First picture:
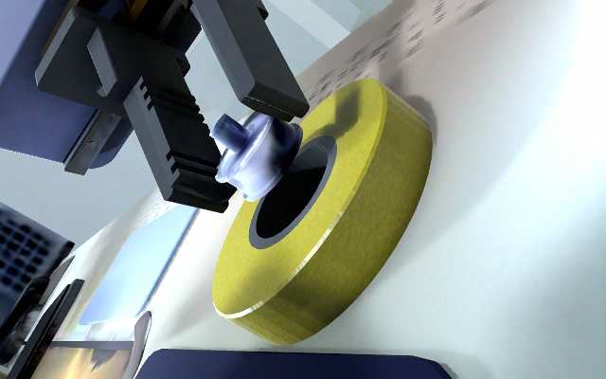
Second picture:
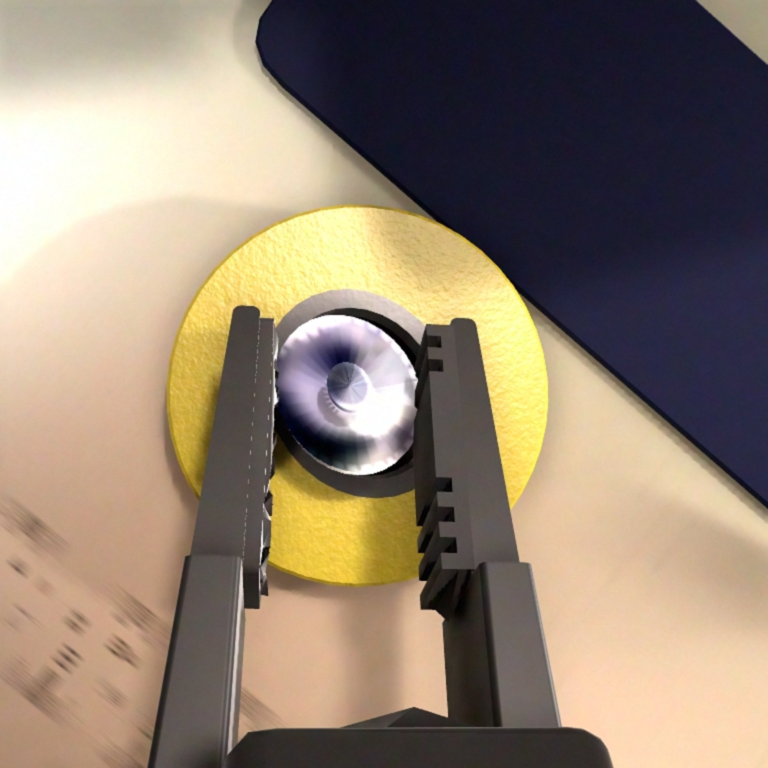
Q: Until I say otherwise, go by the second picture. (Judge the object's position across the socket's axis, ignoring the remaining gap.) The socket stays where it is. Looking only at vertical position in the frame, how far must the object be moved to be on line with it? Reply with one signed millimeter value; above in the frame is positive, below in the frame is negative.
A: +1.6 mm

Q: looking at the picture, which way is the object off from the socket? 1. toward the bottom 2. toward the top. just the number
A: 1

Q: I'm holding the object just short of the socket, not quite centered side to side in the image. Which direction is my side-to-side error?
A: Leftward.

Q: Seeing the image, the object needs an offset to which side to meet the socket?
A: The right

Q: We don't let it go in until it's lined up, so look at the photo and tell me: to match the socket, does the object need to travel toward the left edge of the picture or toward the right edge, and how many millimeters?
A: Toward the right edge, 2.8 mm
